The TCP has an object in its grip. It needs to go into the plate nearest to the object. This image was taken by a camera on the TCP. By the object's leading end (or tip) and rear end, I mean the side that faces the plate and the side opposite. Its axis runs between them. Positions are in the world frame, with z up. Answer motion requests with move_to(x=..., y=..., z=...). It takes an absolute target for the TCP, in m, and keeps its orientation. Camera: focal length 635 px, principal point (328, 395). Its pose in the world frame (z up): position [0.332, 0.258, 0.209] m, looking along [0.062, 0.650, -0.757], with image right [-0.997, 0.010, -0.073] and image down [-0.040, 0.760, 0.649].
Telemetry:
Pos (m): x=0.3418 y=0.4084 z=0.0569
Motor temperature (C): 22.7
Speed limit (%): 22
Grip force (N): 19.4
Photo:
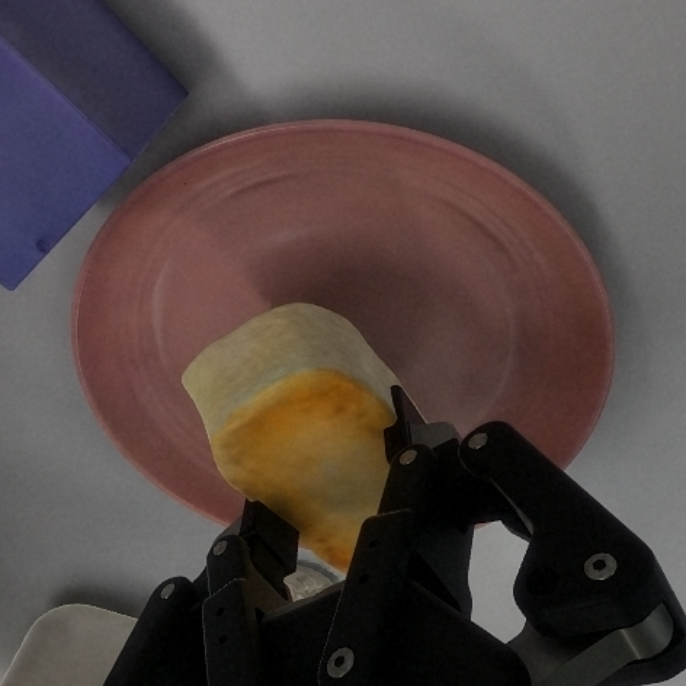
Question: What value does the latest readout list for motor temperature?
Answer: 22.7 C
